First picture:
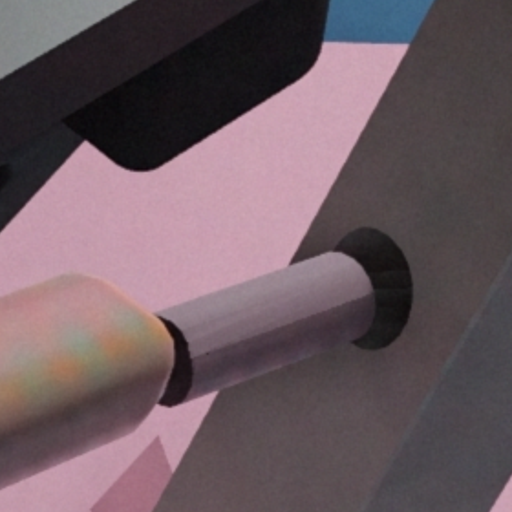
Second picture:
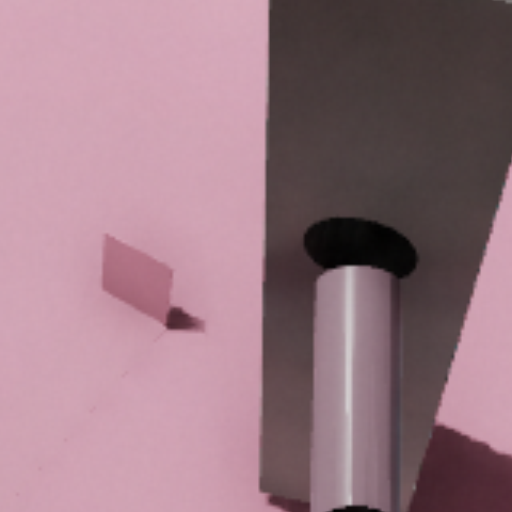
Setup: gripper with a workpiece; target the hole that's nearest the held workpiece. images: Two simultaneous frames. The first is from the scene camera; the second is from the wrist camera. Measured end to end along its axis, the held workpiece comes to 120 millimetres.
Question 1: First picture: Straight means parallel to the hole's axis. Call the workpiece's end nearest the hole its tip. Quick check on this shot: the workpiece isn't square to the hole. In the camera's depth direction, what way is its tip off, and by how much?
Away from the camera, 6.3°
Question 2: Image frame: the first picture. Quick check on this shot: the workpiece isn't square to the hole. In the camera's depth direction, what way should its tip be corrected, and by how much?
Toward the camera, 6.3°
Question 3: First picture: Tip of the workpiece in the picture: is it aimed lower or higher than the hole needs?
higher
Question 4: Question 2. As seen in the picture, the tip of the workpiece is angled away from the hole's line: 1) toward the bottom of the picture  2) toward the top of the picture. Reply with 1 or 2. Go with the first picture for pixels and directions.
2
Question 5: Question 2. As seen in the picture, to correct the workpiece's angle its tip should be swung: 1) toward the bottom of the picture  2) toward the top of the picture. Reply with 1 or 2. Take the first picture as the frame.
1
